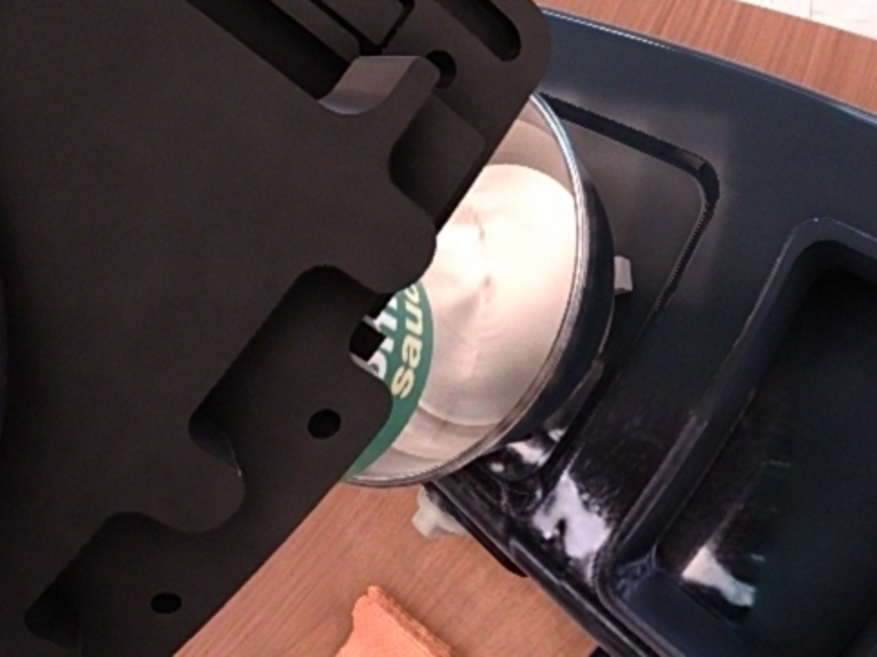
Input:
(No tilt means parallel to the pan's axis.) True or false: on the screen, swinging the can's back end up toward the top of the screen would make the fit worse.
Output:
True
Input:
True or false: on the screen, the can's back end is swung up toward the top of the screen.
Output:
True
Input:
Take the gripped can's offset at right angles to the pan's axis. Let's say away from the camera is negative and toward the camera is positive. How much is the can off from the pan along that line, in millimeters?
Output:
+2.5 mm
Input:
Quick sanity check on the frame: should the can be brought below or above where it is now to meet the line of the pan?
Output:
Above
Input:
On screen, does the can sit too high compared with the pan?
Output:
No
